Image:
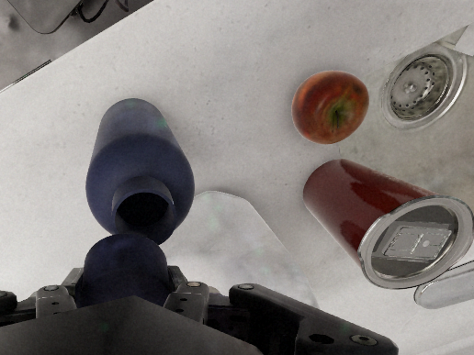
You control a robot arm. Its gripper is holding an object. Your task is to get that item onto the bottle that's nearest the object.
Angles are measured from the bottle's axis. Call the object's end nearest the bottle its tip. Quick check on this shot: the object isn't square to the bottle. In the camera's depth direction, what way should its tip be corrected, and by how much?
Away from the camera, 8°
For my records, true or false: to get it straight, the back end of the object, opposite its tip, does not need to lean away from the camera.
True
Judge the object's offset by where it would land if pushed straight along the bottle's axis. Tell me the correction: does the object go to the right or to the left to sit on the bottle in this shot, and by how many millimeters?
To the right, 12 millimeters
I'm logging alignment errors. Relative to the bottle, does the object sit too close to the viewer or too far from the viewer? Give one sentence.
It sits too far from the viewer.
